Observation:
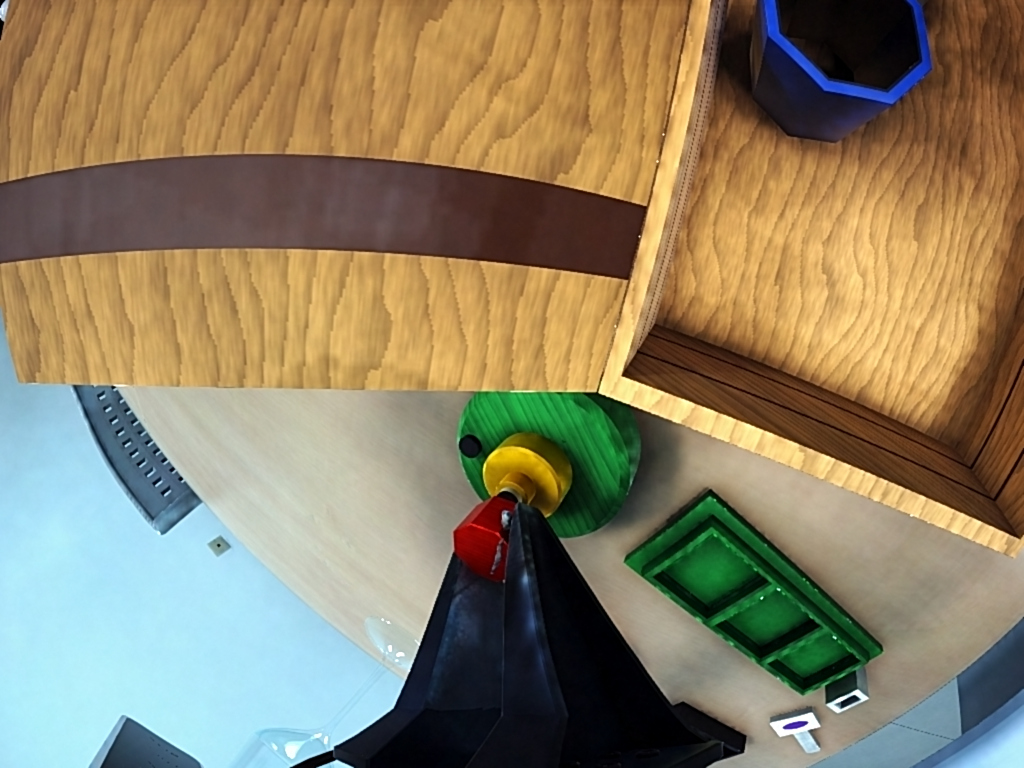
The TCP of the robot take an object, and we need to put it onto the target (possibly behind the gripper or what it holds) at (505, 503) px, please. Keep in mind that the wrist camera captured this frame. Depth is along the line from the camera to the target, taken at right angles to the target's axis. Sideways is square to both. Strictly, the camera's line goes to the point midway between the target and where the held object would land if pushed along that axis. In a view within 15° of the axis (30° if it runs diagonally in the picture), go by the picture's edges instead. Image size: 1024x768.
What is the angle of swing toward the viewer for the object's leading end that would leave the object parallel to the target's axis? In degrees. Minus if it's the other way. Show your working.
If it were straight, the object would be seen about 47° from end-on
It's seen about 47° from end-on
Its tail end leans 47 - 47 = 0°
=> 0

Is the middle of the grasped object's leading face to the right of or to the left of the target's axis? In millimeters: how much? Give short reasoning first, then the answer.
Leading end at (507, 524), target at (505, 503)
Gap along the axis ≈ 10.3 mm
Pushed straight on, it lands at (521, 506)
Its miss has a component of 13.5 px to the right
Scale that way ≈ 3.09 px/mm
Offset = 13.5 / 3.09 = 4.4 mm
=> Right, 4.4 mm

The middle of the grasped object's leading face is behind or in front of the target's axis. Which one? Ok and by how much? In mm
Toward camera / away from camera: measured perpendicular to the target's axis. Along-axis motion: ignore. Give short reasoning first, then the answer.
Leading end at (507, 524), target at (505, 503)
Gap along the axis ≈ 10.3 mm
Pushed straight on, it lands at (521, 506)
Its miss has a component of 7.5 px toward the viewer
Scale that way ≈ 2.21 px/mm
Offset = 7.5 / 2.21 = 3.4 mm
=> In front, 3.4 mm

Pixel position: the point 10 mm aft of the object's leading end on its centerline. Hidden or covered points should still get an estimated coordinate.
(491, 544)

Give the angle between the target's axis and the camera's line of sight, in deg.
45°

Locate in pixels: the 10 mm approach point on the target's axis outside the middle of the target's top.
(491, 521)

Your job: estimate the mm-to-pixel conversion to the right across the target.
3.1

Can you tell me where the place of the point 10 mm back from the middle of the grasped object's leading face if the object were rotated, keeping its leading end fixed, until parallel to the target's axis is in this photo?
(491, 544)
